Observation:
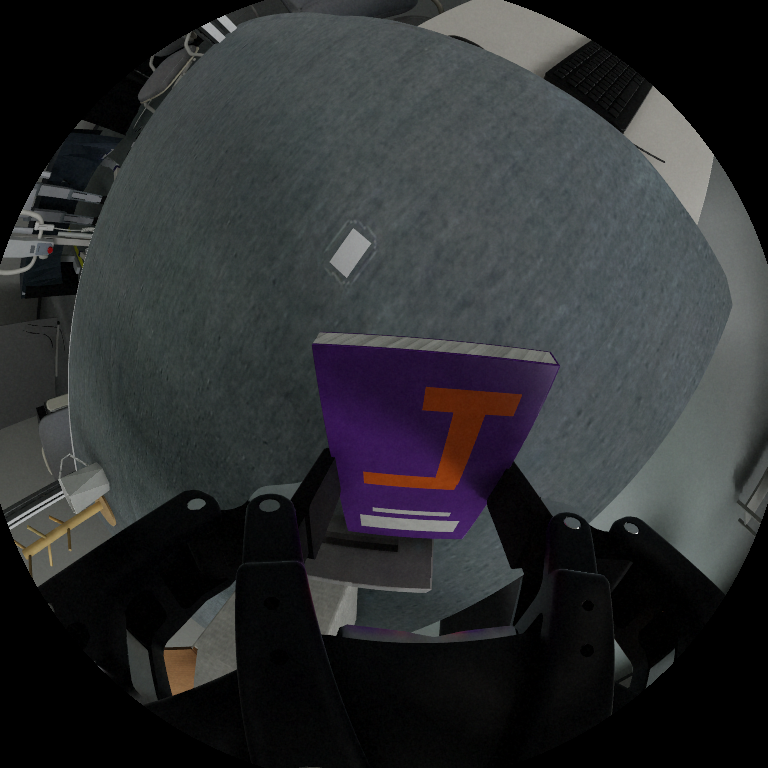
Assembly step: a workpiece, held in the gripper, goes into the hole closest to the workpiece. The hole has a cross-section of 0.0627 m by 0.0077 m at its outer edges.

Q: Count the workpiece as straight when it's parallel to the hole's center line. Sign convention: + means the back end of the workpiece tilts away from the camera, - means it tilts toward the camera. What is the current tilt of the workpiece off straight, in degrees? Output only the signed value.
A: +5
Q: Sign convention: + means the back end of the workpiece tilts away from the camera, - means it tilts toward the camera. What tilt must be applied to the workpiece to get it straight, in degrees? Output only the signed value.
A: -5
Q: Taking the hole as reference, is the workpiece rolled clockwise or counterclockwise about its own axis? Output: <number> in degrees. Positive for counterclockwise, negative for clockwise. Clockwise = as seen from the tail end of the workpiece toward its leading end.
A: 0
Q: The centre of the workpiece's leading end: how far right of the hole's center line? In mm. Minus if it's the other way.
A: 35.1
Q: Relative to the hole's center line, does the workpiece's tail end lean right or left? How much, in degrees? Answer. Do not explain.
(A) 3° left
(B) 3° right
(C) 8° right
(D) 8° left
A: B
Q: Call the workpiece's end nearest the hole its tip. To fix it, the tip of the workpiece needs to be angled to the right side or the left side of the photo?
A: It needs to be angled to the right side.
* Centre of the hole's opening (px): (342, 539)
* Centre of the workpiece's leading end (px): (406, 531)
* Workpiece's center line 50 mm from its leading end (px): (416, 485)
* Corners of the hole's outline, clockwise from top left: (292, 524), (398, 539), (397, 552), (289, 536)
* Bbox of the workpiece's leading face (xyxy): [347, 519, 462, 539]
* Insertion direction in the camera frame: [0.02, 0.73, 0.69]
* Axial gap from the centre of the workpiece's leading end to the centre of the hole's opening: 7.7 mm
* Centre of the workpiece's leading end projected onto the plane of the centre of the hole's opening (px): (405, 535)
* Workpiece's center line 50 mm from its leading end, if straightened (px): (412, 495)
